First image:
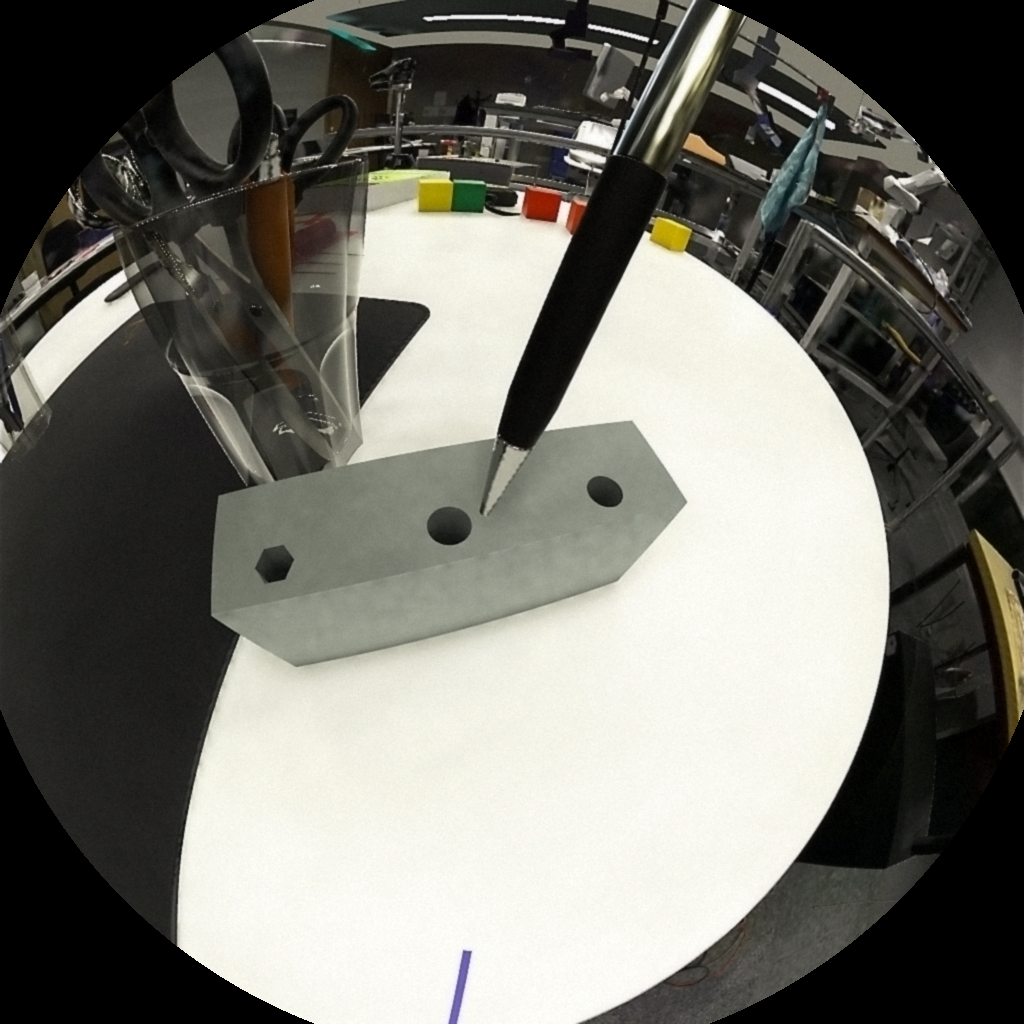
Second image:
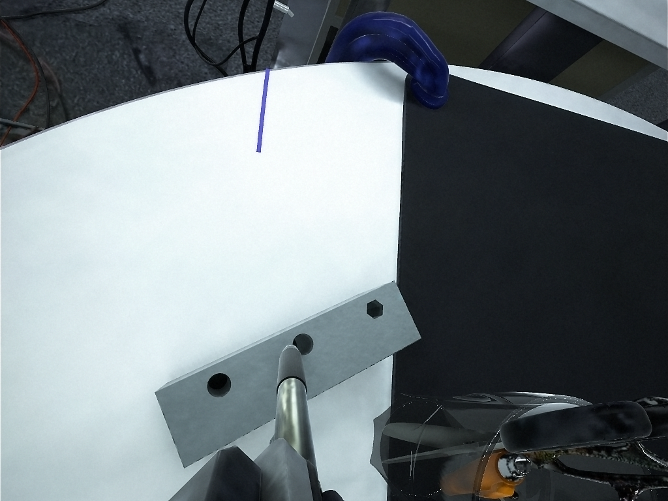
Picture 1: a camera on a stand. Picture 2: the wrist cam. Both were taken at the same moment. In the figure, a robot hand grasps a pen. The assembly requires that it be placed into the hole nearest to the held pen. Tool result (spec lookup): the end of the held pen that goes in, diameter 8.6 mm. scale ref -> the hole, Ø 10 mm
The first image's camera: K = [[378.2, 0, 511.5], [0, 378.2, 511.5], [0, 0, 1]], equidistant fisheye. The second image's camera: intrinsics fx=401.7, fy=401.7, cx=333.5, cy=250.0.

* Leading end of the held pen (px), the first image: [484, 512]
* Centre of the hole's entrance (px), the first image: [449, 525]
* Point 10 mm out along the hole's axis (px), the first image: [449, 499]
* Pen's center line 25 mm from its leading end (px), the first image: [527, 413]
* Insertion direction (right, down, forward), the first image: [-0.15, 0.55, 0.82]
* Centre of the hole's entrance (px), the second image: [303, 344]
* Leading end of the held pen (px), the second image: [290, 344]
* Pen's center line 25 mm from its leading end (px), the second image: [290, 357]
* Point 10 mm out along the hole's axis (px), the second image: [307, 343]
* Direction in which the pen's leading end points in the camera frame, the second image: [-0.11, 0.04, 0.99]
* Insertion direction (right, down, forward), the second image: [-0.29, 0.23, 0.93]
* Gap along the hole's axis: 6.5 mm
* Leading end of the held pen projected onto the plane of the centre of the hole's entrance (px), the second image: [287, 345]
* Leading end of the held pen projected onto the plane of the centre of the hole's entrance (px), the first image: [481, 529]

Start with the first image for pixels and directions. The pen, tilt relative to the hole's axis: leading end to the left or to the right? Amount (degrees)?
Left, 11.0 degrees

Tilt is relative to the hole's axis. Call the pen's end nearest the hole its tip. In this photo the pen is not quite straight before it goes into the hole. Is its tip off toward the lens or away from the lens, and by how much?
Toward the lens, 10.9°

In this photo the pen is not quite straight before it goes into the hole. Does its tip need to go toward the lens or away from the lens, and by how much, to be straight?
Away from the lens, 10.9°
